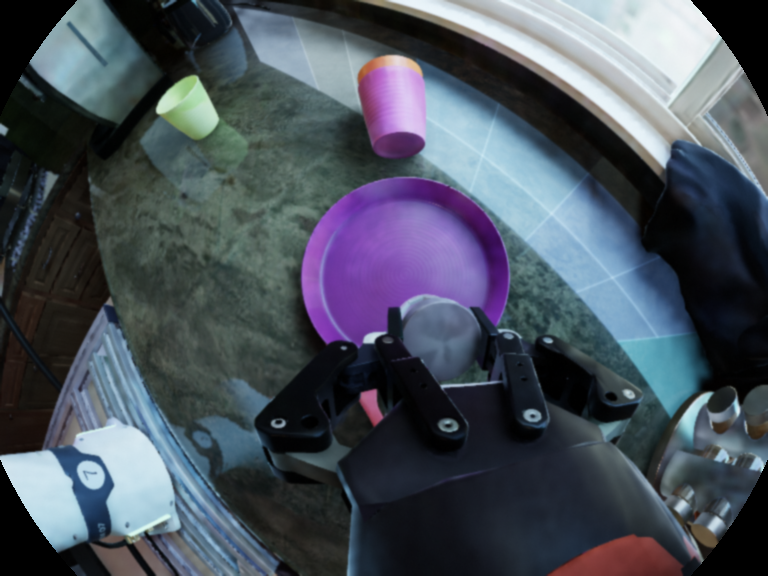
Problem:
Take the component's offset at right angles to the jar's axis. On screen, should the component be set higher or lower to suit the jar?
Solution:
higher
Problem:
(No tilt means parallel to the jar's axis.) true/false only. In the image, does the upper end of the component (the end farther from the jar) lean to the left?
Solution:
false
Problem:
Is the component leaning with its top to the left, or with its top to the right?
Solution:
Top to the right
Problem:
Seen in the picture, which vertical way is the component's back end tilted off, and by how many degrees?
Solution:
Down, 17°
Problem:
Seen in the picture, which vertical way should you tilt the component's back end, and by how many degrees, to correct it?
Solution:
Up, 17°
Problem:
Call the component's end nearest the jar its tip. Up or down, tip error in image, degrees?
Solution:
Up 17°
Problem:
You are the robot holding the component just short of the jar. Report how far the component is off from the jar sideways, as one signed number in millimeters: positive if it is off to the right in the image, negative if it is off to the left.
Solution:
+4.6 mm
